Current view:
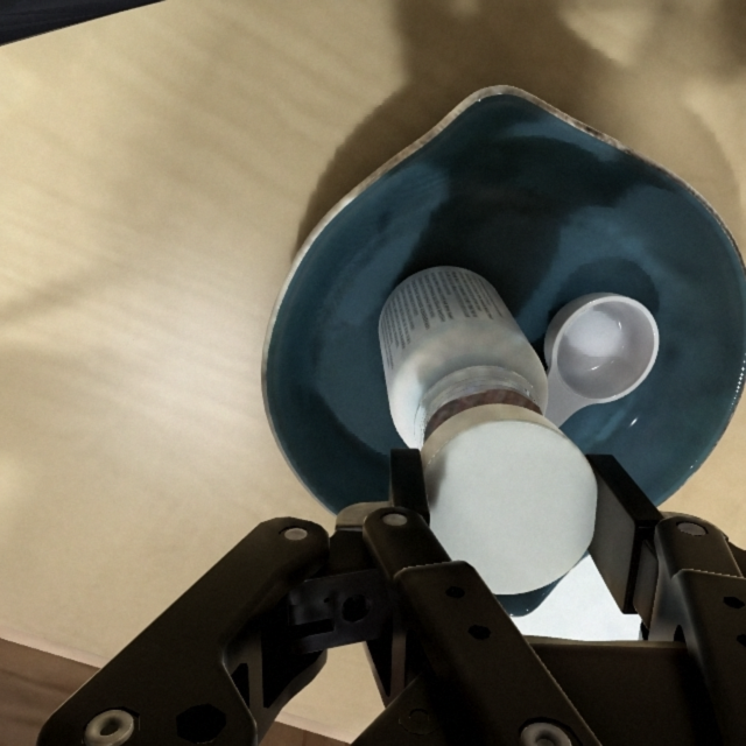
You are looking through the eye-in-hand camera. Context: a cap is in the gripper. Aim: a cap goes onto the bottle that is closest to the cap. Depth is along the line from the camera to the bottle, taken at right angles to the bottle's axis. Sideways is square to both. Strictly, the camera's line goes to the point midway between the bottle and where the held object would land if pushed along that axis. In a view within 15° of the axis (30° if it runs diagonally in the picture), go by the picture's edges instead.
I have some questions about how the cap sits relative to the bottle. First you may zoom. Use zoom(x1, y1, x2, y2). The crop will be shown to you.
zoom(340, 350, 630, 640)
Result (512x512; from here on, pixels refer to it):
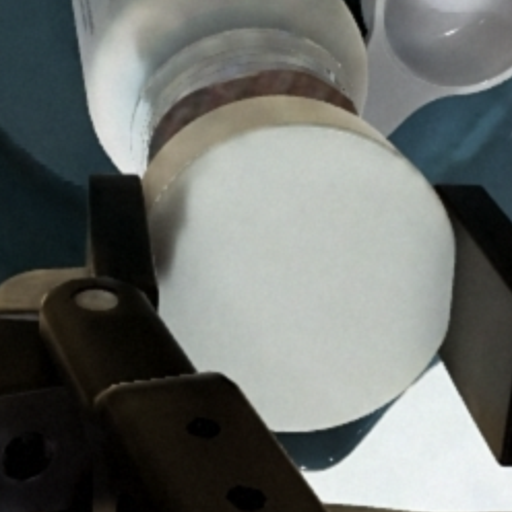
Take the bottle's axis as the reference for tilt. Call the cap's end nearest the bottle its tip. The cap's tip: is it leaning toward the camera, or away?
away
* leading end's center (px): (275, 240)
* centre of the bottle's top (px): (261, 169)
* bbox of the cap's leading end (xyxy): [125, 94, 424, 380]
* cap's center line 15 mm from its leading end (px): (293, 276)
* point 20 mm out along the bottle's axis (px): (290, 245)
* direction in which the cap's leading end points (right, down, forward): [0.02, -0.15, 0.99]
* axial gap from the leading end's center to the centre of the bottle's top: 17.1 mm
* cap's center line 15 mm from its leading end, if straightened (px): (299, 308)
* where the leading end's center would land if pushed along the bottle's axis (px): (251, 175)
